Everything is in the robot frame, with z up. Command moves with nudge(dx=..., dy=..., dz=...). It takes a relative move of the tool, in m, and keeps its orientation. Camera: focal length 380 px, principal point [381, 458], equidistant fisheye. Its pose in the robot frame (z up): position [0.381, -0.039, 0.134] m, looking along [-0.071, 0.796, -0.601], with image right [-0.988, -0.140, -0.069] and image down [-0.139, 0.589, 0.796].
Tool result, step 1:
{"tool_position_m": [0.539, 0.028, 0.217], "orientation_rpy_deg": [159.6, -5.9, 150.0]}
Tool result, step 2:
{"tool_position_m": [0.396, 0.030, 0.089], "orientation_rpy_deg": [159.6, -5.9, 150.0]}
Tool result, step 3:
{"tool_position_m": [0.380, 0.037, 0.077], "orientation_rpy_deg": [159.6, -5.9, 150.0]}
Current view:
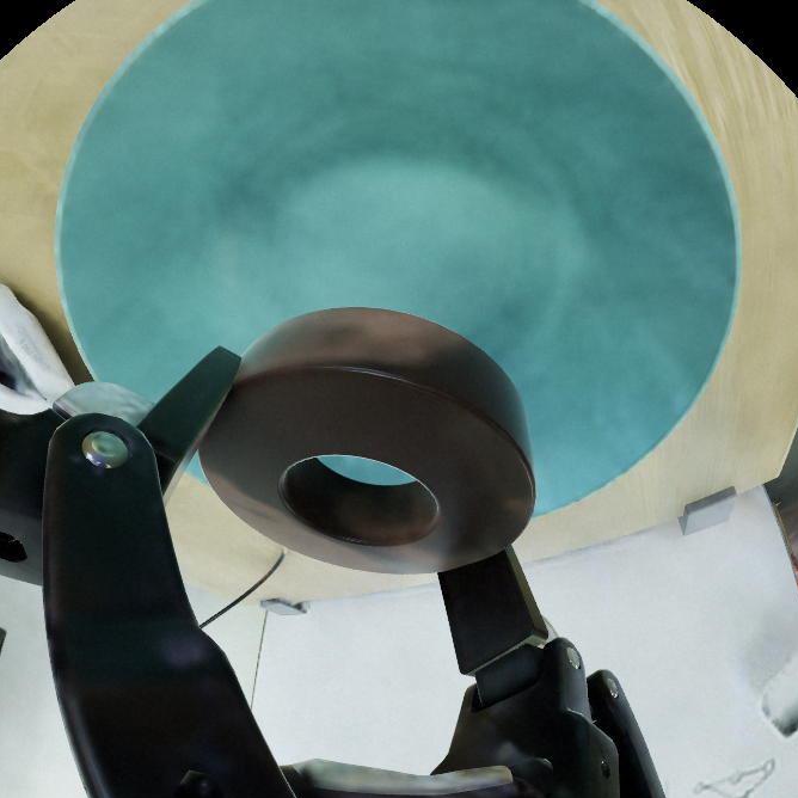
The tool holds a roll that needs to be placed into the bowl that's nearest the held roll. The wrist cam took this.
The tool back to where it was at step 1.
nudge(dx=0.159, dy=-0.009, dz=0.140)
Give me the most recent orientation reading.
[159.6, -5.9, 150.0]
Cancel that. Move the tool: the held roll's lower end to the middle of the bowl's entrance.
nudge(dx=0.000, dy=-0.017, dz=-0.007)
